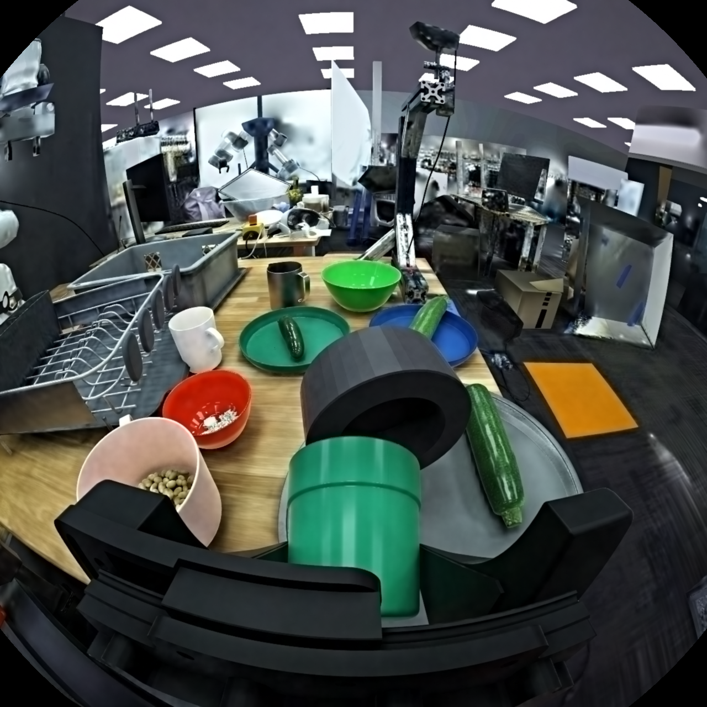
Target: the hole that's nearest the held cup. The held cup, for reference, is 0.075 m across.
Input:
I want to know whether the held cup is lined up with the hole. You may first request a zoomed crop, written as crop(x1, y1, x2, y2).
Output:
crop(200, 290, 530, 620)
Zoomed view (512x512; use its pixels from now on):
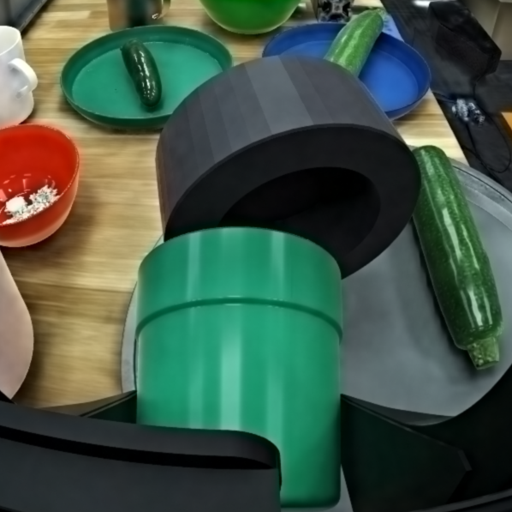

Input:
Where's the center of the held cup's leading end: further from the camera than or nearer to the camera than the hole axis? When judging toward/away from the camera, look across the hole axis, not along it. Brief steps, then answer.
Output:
Leading end at [239, 285], hole at [300, 230]
Gap along the axis ≈ 28.2 mm
Pushed straight in, it lands at [225, 228]
Its miss has a component of 23.9 px nearer to the camera
Scale that way ≈ 1.42 px/mm
Offset = 23.9 / 1.42 = 16.8 mm
So: Nearer
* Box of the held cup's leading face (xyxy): [138, 225, 340, 328]
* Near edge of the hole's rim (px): [287, 173]
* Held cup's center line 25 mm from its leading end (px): [238, 346]
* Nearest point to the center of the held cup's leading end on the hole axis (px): [319, 283]
